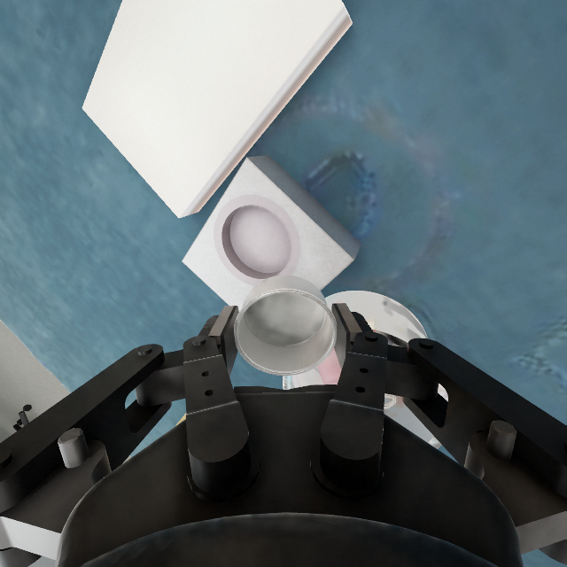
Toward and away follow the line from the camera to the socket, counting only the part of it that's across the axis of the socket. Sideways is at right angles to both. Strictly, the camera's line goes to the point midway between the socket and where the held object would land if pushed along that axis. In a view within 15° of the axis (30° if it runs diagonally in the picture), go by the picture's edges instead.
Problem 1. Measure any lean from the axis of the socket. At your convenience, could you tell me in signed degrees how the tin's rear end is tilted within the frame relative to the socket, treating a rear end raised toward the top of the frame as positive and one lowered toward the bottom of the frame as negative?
-15°
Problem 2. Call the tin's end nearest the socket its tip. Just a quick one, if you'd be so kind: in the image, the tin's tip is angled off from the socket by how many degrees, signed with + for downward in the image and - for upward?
-15°
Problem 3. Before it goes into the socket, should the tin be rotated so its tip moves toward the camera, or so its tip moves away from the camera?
It should be rotated so its tip moves toward the camera.
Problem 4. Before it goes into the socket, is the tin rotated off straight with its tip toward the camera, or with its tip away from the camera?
It's rotated with its tip away from the camera.
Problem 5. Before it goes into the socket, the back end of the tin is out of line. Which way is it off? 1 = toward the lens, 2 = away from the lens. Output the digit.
1
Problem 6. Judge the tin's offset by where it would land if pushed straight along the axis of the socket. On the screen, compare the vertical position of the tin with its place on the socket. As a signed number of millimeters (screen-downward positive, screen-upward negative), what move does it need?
-42.0 mm
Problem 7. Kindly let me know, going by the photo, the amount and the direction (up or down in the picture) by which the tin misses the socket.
Down, 42.0 mm
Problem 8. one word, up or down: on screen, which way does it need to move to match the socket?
up
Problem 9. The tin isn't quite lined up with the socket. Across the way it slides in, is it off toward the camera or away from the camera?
toward
